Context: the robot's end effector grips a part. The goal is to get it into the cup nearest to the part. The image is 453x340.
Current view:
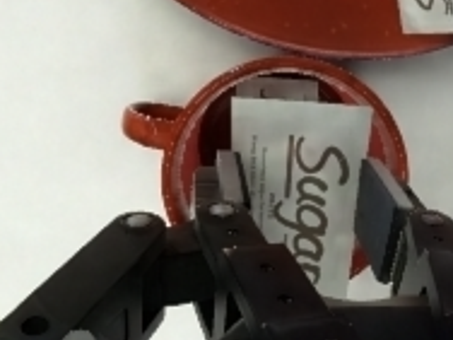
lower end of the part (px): [292, 208]
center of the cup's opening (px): [286, 185]
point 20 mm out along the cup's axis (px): [289, 201]
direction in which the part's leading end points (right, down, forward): [0.12, -0.28, 0.95]
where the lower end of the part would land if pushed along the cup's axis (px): [287, 180]
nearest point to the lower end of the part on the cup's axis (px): [291, 214]
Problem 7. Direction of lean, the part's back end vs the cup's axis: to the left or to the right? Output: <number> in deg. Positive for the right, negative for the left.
2
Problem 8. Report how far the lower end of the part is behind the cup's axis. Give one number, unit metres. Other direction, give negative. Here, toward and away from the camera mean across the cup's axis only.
-0.002
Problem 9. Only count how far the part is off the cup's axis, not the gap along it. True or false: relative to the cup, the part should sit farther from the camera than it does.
True
